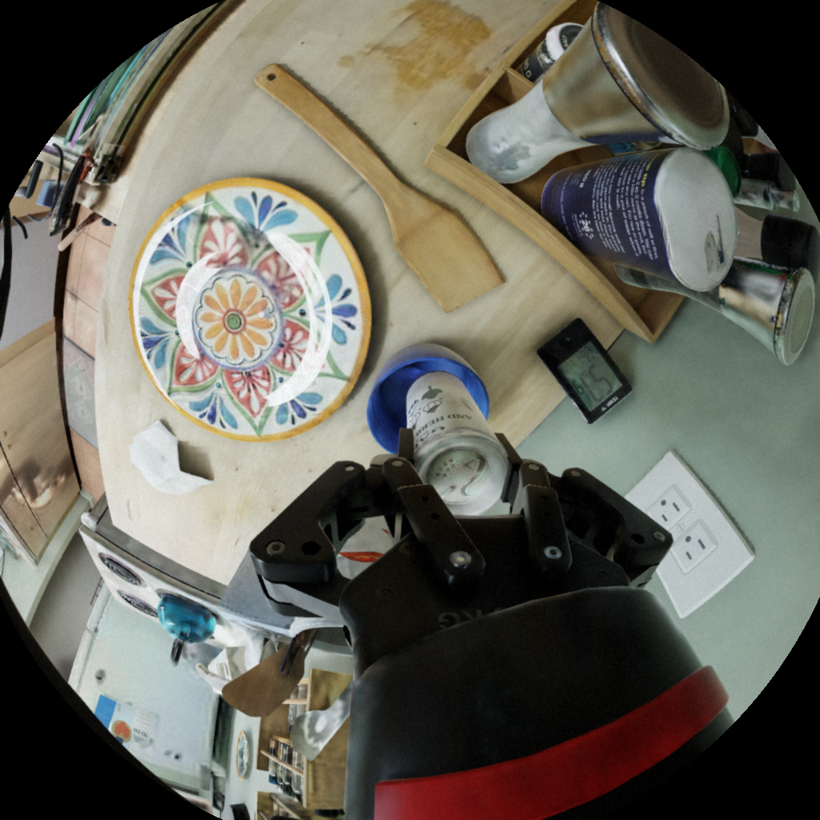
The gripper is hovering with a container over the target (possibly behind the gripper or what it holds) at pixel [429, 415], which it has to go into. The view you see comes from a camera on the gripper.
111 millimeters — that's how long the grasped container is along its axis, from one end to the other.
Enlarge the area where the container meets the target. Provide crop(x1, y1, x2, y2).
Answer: crop(250, 130, 620, 500)
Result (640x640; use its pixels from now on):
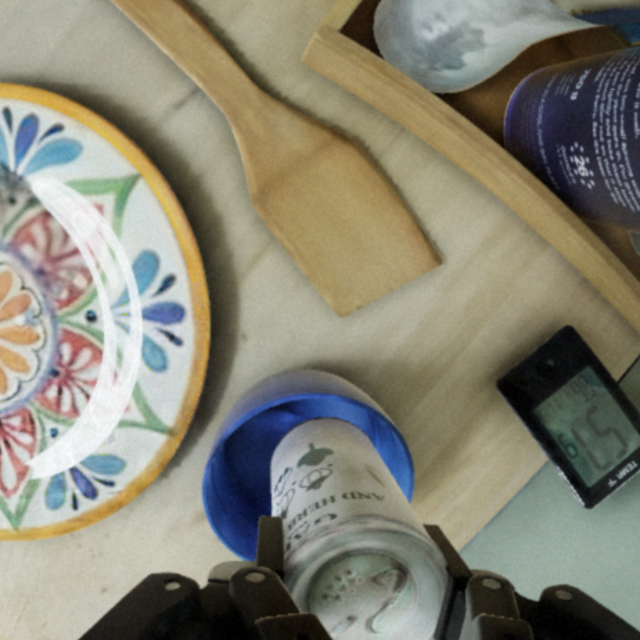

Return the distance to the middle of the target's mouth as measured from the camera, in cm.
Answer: 26.8 cm

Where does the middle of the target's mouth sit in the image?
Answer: (310, 494)

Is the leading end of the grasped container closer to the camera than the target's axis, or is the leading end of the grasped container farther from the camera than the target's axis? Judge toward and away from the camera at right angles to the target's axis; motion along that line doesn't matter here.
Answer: Closer

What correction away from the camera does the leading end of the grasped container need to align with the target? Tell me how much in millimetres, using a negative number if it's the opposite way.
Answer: 22

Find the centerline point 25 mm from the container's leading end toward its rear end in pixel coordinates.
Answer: (330, 491)

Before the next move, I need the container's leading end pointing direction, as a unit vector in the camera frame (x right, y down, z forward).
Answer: [-0.01, -0.37, 0.93]

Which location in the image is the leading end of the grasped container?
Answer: (325, 470)

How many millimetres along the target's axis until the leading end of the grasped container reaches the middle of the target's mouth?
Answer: 16 mm

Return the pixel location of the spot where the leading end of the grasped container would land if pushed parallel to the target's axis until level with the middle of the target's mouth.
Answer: (320, 453)

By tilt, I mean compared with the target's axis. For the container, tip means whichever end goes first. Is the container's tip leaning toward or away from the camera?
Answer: It's leaning away from the camera.

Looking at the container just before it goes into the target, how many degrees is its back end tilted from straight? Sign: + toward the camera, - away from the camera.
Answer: +11°

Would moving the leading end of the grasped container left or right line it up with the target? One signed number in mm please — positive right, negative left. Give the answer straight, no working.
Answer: -9

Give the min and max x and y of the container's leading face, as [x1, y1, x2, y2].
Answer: [270, 416, 379, 520]

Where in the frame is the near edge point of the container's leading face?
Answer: (313, 417)
